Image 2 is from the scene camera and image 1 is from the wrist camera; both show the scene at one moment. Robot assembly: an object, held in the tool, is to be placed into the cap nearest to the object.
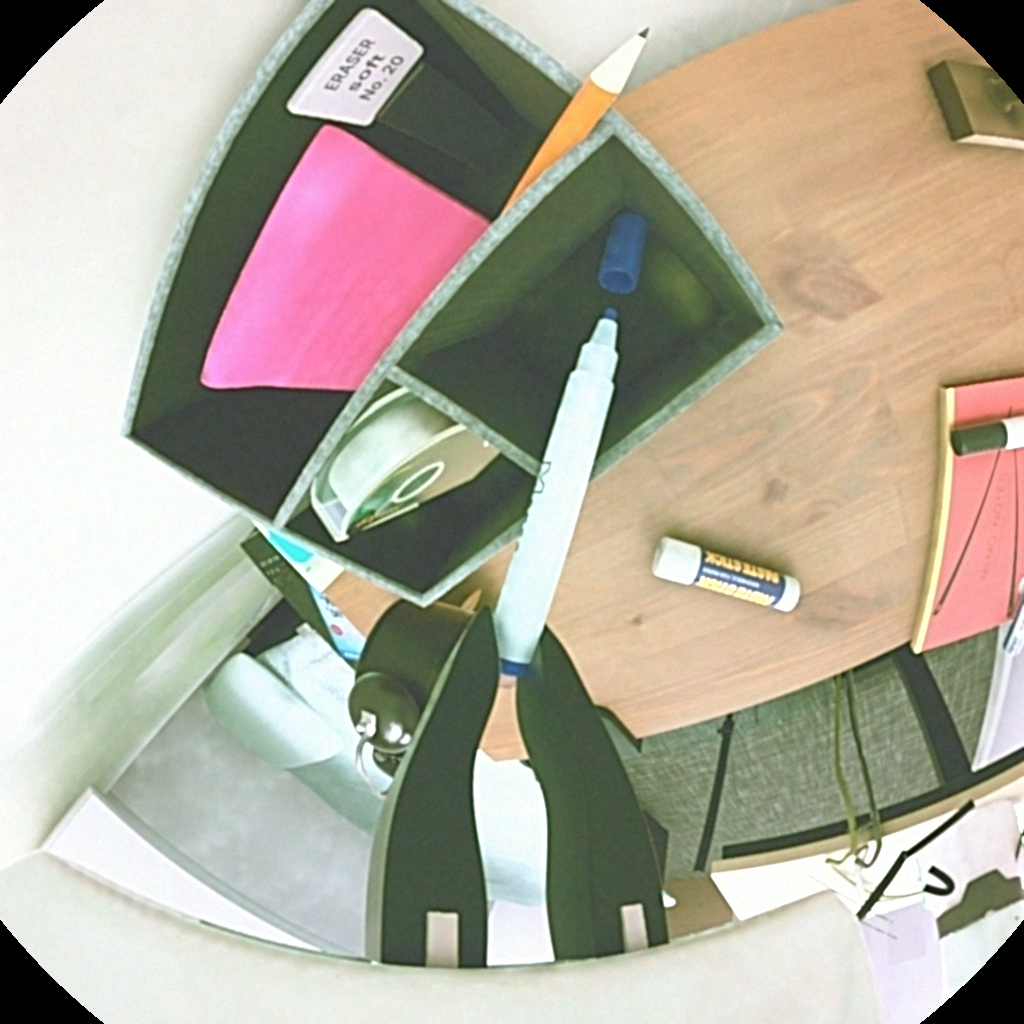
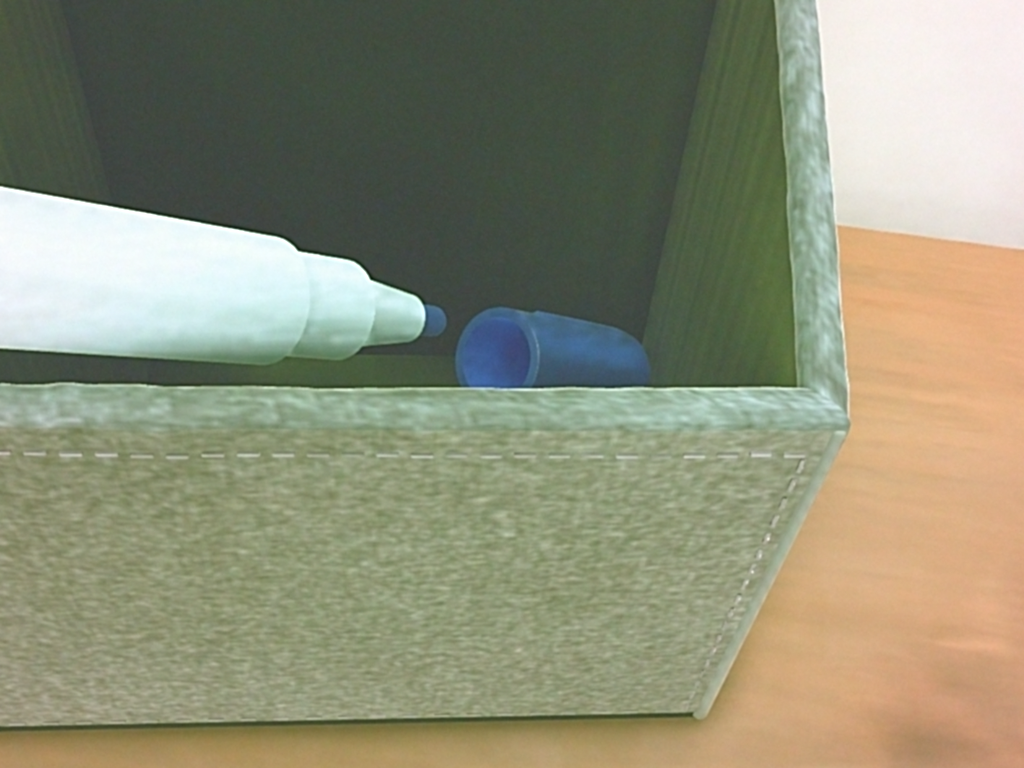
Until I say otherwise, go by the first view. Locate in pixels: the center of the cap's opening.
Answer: x=617, y=281

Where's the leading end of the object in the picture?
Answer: x=611, y=310

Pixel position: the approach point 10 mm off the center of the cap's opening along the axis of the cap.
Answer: x=612, y=300

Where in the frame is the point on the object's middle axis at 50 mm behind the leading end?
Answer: x=574, y=439

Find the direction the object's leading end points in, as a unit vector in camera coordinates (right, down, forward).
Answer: [0.30, -0.95, 0.10]

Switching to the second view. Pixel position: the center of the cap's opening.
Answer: x=495, y=359

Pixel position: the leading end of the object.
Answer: x=438, y=322

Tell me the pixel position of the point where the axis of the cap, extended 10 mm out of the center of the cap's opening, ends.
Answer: x=453, y=353

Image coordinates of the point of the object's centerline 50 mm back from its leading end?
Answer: x=104, y=280

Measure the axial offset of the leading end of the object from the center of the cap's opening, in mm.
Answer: 18.7 mm

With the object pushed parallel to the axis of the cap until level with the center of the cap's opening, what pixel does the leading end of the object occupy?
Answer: x=519, y=334

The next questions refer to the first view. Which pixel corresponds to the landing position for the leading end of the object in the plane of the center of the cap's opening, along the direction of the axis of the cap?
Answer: x=620, y=273

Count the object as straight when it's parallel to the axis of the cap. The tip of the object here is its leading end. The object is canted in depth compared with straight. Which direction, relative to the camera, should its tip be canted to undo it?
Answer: Away from the camera

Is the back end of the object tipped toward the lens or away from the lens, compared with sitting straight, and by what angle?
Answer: Away from the lens, 2°

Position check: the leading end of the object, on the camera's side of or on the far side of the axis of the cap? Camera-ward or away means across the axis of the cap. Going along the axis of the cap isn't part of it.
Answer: Camera's side

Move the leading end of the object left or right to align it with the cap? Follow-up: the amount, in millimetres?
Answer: Left, 0.6 mm

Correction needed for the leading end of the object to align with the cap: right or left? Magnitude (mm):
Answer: Left, 0.6 mm

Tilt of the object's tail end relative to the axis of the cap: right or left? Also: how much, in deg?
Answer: Left, 2 deg

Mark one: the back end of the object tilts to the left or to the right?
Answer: left

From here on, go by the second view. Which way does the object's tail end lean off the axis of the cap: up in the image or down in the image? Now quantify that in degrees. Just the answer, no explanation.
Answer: Down, 1 deg

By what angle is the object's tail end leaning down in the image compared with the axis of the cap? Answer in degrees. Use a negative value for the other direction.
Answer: 1
